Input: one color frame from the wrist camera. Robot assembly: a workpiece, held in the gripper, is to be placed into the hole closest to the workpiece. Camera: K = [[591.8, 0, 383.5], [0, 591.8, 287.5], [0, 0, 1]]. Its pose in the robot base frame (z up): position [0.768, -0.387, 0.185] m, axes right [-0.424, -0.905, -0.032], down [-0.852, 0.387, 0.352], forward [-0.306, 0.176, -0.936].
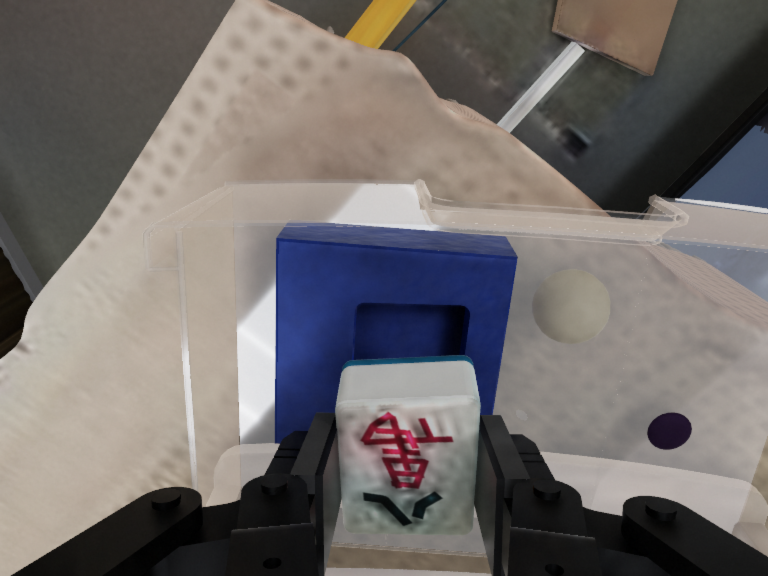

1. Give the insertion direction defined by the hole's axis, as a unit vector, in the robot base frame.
[0.00, 0.00, -1.00]
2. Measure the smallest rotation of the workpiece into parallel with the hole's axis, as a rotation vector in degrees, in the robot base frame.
[3, 5, 0]
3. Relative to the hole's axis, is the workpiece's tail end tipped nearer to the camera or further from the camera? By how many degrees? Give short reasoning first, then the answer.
Leading end at [407, 422]
10 mm back along its center line: [407, 447]
If it were straight, that would be at [407, 443]
The difference has a component of 3.3 px further from the camera
At about 3.28 px/mm, that's 3.3 / 3.28 = 1.0 mm
Its tail end leans asin(1.0 / 10) = 6° that way, so its leading end points nearer to the camera
So: Further, 6°
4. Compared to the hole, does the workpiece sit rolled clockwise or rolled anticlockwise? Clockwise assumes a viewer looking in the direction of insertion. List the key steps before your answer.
Across its leading end, its midline runs from [345, 421] to [469, 422]
Matched to the hole, that would run from [345, 417] to [469, 426]
So it's rolled about 5° anticlockwise
So: Anticlockwise
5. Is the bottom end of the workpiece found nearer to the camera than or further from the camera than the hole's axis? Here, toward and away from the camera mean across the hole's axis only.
Further
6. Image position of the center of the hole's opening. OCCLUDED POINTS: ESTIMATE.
[406, 368]
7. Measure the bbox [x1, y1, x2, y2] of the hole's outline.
[347, 297, 471, 434]
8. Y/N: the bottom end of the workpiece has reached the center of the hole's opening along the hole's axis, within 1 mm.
No
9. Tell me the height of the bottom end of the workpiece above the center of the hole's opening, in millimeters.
26.2 mm
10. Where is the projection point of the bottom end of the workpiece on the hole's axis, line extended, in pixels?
[407, 415]
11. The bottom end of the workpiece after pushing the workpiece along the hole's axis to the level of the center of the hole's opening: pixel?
[407, 374]
